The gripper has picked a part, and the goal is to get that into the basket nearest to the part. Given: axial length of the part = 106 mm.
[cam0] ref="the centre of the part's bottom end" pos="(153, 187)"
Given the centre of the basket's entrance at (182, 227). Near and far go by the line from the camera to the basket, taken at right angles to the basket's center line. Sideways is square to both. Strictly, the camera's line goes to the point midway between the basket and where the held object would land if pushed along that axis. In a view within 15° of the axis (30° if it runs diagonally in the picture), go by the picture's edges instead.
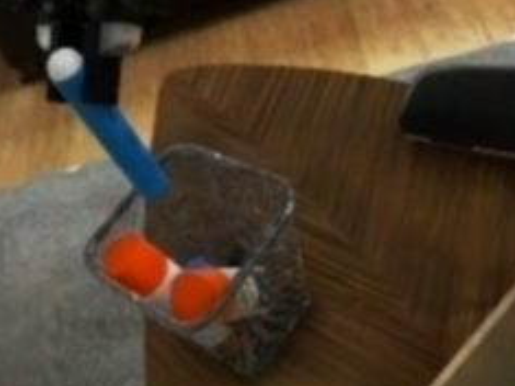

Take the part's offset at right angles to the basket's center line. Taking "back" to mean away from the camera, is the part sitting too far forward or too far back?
too far back

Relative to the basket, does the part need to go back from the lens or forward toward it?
Forward toward the lens, 17.1 mm.

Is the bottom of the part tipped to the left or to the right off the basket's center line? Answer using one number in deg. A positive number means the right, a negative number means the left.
+1

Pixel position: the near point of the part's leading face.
(160, 196)

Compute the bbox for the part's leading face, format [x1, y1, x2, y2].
[139, 174, 168, 200]

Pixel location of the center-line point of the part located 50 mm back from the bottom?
(112, 130)

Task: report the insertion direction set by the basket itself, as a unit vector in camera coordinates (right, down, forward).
[0.47, 0.62, 0.64]

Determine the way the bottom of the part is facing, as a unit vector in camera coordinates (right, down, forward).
[0.48, 0.61, 0.63]

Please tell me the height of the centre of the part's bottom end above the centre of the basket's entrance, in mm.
20.4 mm

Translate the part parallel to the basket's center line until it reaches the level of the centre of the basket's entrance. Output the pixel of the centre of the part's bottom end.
(168, 207)

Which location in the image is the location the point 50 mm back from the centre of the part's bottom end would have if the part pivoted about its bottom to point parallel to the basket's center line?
(113, 130)
